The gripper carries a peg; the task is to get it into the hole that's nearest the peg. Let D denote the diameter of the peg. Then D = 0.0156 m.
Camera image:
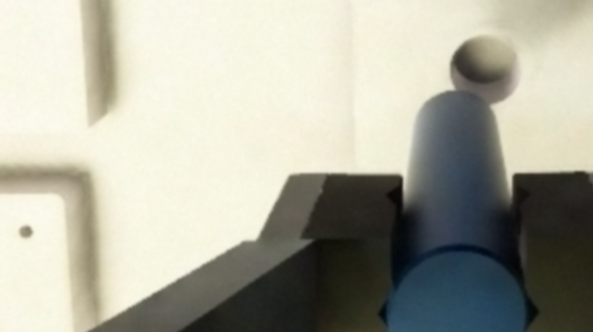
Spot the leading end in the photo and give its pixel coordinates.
(455,130)

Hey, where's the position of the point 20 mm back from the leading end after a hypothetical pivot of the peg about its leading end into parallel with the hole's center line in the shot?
(454,186)

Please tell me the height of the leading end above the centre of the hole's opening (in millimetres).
32.9

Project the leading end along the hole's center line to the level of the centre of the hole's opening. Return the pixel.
(457,69)

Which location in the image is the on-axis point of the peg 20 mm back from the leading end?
(456,183)

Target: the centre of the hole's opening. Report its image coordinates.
(486,70)

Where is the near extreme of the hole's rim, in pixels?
(484,34)

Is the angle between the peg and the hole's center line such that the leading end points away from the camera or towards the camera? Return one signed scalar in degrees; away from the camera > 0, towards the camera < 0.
1

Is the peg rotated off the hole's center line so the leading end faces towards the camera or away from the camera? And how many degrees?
1 deg away
